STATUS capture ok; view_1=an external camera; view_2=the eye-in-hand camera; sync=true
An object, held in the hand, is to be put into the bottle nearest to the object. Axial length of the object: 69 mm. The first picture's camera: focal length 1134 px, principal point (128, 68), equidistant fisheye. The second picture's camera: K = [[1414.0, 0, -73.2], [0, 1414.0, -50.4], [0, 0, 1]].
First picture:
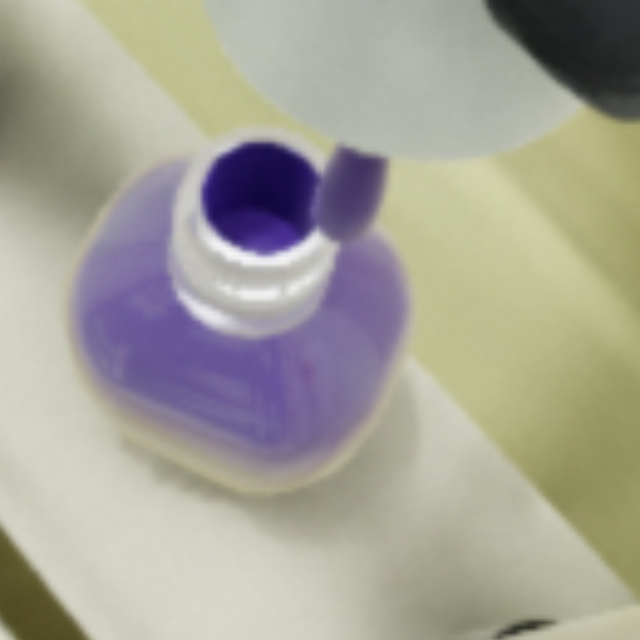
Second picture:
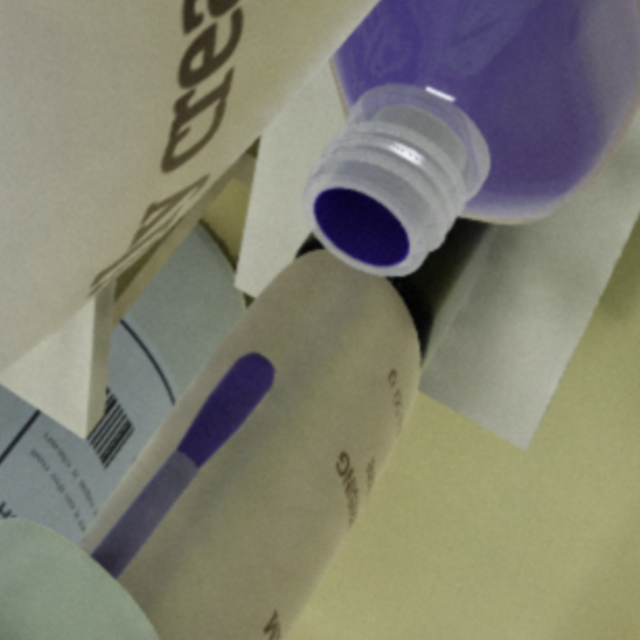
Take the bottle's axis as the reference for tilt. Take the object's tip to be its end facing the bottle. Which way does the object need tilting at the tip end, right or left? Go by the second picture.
Left
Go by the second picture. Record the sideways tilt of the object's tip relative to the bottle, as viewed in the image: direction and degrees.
Right, 3°
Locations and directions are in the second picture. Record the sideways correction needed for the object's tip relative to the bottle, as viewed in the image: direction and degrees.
Left, 3°
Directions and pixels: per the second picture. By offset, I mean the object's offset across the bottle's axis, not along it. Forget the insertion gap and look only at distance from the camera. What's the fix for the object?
Move it toward the camera.
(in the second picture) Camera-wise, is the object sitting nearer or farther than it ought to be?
farther
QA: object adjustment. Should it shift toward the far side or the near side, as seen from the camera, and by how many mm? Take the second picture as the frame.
Near side, 8.3 mm
